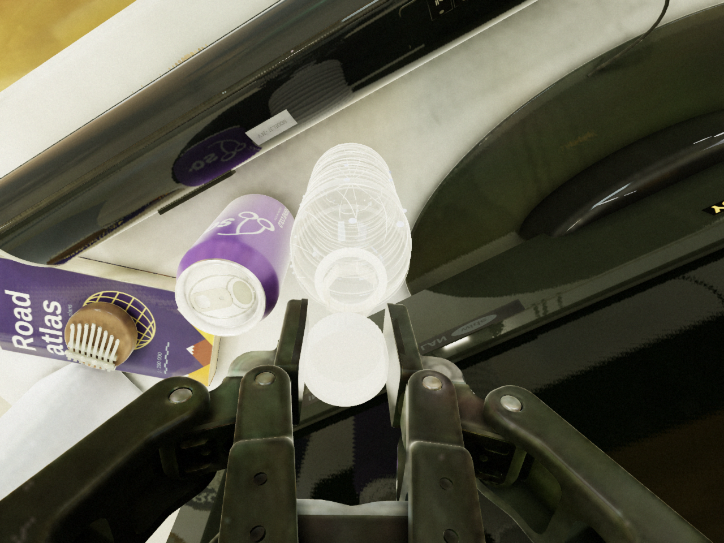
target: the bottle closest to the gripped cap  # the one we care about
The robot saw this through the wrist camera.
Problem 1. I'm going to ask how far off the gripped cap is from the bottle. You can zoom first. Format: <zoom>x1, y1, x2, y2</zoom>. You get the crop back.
<zoom>250, 190, 450, 390</zoom>
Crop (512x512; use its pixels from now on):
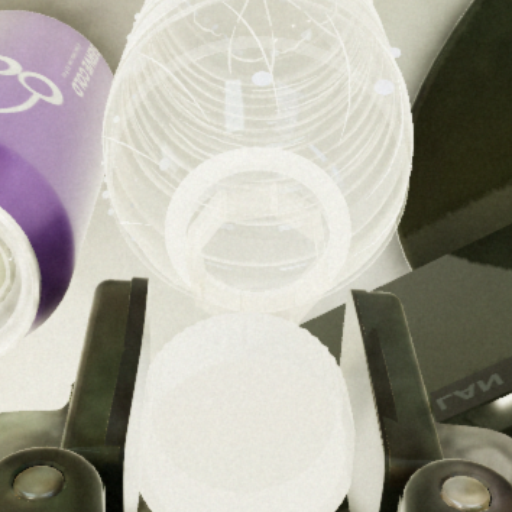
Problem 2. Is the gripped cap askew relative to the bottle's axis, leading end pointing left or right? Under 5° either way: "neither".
neither
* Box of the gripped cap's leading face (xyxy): [138, 311, 348, 503]
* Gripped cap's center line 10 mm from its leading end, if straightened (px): [243, 458]
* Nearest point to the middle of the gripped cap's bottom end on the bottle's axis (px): [258, 380]
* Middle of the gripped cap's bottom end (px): [244, 409]
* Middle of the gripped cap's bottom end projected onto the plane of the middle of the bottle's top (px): [246, 298]
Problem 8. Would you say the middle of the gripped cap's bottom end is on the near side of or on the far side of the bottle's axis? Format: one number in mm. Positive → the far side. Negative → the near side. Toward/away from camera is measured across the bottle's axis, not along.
5.0
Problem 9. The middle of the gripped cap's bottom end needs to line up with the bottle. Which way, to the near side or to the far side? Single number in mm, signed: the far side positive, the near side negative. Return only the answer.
-5.0
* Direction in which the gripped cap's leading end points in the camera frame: [-0.05, -0.27, 0.96]
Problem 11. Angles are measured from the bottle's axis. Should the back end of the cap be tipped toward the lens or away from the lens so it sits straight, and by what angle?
Away from the lens, 11.8°
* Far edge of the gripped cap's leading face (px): [243, 503]
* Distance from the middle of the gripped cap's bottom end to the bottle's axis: 5.3 mm
